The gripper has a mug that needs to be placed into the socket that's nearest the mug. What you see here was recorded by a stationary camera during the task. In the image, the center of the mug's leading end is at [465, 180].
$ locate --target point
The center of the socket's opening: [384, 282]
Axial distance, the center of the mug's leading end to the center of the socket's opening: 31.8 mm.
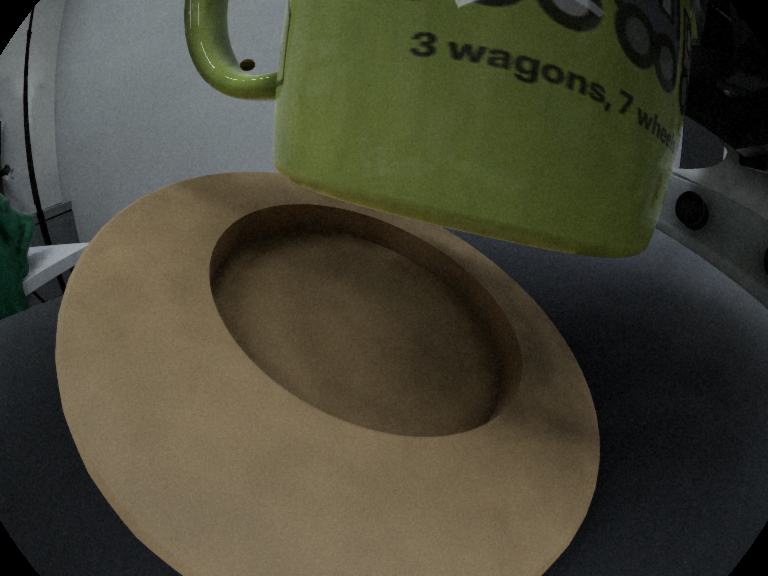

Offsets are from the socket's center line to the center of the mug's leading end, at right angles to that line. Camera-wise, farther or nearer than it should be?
Farther
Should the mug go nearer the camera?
Yes
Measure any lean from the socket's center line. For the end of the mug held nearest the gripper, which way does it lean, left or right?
left
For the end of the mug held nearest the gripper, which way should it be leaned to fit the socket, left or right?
right
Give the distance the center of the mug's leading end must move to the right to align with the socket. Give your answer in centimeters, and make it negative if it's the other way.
-0.59
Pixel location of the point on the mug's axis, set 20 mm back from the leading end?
[479, 96]
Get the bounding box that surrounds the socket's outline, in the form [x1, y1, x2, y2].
[209, 204, 522, 436]
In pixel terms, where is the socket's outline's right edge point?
[521, 354]
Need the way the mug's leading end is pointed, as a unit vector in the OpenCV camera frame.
[-0.12, 0.86, 0.50]
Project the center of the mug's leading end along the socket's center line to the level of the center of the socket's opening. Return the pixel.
[407, 286]
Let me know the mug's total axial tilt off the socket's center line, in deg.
16
